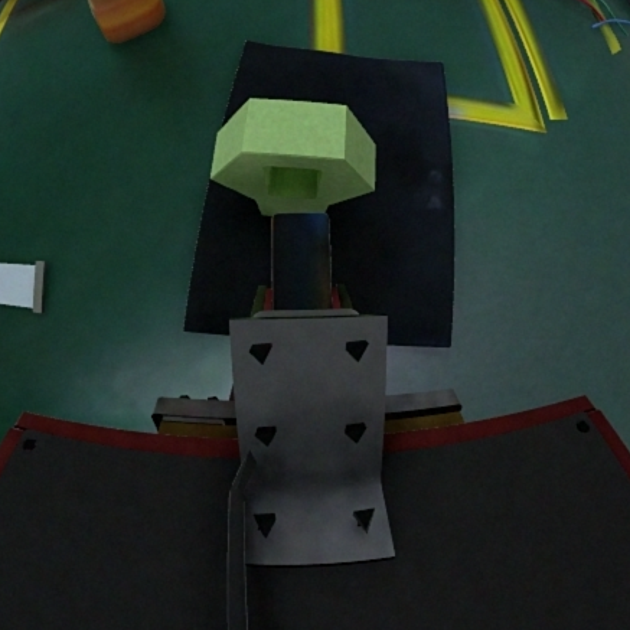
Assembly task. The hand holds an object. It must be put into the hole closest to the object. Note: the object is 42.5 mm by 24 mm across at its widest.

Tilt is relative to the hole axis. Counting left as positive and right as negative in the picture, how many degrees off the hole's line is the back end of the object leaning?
-5°

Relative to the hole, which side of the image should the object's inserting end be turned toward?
Right

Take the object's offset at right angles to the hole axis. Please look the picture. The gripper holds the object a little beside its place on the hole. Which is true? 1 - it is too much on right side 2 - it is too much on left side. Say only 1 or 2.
1

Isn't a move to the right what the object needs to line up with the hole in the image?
No

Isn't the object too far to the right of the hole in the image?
Yes
